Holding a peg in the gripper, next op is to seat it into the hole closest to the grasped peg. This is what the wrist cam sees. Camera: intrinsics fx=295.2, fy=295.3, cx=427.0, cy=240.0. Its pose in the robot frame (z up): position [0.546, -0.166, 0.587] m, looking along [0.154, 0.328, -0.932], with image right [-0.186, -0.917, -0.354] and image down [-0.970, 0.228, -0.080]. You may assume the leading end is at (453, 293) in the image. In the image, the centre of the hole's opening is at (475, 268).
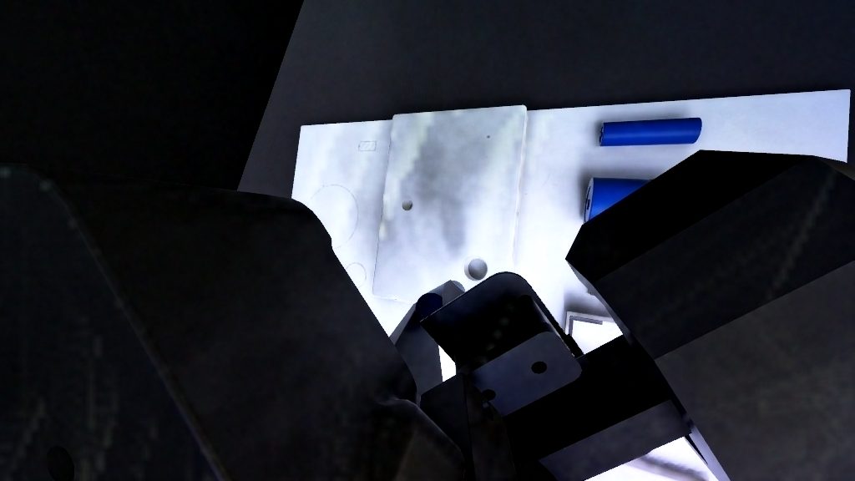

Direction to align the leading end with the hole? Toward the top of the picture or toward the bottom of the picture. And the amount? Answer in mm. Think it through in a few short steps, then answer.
Leading end at (453, 293), hole at (475, 268)
Gap along the axis ≈ 30.4 mm
Pushed straight in, it lands at (464, 289)
Its miss has a component of 20.8 px toward the bottom of the picture
Scale that way ≈ 1.41 px/mm
Offset = 20.8 / 1.41 = 14.8 mm
=> 14.8 mm up

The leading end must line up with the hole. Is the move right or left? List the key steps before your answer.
Leading end at (453, 293), hole at (475, 268)
Gap along the axis ≈ 30.4 mm
Pushed straight in, it lands at (464, 289)
Its miss has a component of 11.0 px left
Scale that way ≈ 1.38 px/mm
Offset = 11.0 / 1.38 = 8.0 mm
=> right

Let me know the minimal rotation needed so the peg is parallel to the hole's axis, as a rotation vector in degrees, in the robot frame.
[-3, 5, 0]

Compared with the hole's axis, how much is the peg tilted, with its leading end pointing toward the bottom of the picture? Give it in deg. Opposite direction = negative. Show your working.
Leading end at (453, 293)
30 mm back along its center line: (441, 302)
If it were straight, that would be at (437, 298)
The difference has a component of 4.2 px toward the bottom of the picture
At about 1.93 px/mm, that's 4.2 / 1.93 = 2.2 mm
Its rear end leans asin(2.2 / 30) = 4° that way, so its leading end points toward the top of the picture
=> -4

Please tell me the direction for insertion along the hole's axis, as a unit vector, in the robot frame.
[0.00, 0.00, -1.00]

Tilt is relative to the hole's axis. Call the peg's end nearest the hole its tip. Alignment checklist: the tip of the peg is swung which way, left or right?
left

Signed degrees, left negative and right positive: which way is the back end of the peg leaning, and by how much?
+4°
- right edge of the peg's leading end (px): (465, 293)
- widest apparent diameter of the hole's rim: 24 px
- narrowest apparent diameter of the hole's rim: 23 px
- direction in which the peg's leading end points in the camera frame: [0.29, 0.01, 0.96]
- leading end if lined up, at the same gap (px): (465, 269)
